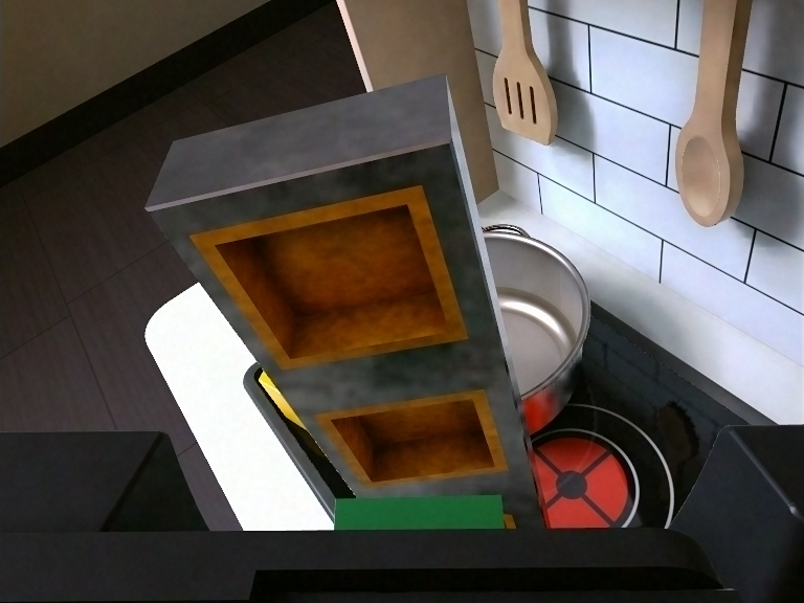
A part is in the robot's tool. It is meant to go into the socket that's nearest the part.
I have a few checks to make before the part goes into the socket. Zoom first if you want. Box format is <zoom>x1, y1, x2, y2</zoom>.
<zoom>260, 290, 570, 600</zoom>
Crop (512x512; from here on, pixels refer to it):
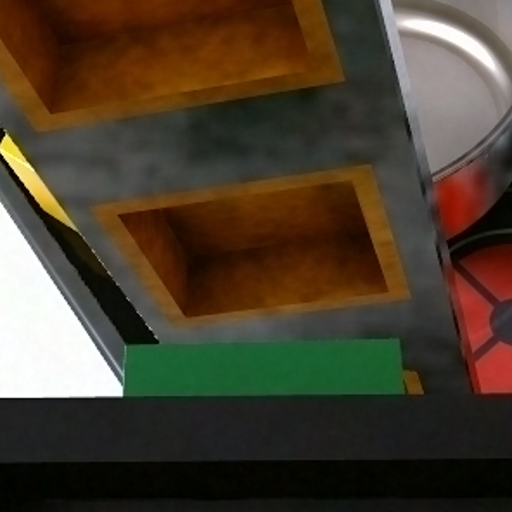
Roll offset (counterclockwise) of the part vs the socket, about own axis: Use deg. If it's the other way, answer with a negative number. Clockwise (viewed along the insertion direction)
-12.5
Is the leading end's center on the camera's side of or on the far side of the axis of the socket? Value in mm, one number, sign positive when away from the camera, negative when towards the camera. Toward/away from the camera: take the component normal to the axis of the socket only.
-9
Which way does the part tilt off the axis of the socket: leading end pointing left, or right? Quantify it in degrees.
Left, 0.3°
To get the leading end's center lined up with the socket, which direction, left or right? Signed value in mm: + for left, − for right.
0
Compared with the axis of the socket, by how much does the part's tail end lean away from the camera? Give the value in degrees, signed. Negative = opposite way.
7.4
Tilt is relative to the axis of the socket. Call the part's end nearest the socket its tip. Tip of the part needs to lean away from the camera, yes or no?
Yes
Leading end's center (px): [264, 380]
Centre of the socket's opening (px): [260, 255]
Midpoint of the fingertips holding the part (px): [256, 424]
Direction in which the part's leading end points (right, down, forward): [-0.01, -0.82, 0.57]
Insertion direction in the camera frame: [0.00, -0.74, 0.67]
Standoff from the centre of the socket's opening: 27 mm
